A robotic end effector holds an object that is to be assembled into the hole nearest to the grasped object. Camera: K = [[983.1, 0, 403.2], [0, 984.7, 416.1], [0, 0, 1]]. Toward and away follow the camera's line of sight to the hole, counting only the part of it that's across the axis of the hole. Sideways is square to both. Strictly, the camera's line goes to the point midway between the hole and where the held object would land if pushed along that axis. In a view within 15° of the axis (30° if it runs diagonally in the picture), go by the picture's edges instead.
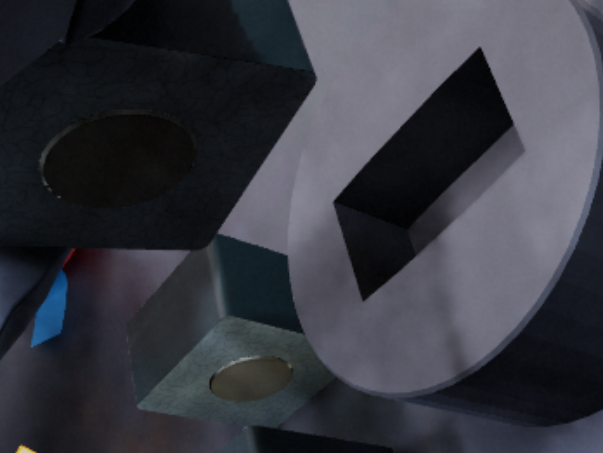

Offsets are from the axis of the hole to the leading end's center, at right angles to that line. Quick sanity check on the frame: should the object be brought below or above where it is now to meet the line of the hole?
Above

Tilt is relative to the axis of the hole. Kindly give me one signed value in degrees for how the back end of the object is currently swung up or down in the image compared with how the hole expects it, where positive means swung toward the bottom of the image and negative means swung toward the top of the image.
+14°

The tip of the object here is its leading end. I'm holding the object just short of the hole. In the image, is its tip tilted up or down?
Up

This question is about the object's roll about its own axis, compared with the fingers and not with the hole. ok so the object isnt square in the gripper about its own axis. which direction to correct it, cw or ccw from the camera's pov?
ccw

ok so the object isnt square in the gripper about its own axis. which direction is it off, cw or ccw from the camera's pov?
cw

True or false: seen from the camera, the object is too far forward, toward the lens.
True

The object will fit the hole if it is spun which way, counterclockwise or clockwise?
counterclockwise

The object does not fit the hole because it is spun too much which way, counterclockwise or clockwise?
clockwise

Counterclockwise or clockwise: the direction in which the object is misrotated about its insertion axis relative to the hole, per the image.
clockwise
